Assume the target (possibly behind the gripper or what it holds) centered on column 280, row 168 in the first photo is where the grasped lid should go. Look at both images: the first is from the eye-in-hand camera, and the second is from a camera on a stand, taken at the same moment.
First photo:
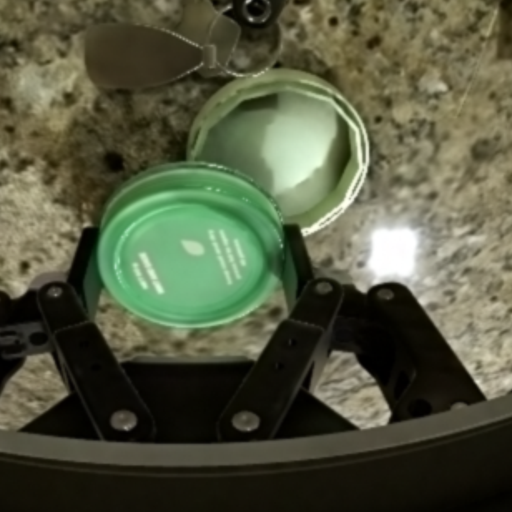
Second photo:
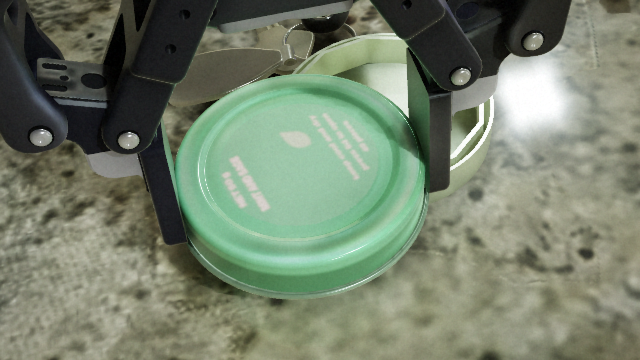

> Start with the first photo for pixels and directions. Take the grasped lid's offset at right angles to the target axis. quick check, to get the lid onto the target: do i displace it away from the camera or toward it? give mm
toward the camera, 27.2 mm

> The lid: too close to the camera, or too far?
Too far

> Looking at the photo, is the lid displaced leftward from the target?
Yes

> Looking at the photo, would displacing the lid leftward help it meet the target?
No

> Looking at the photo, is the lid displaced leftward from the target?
Yes
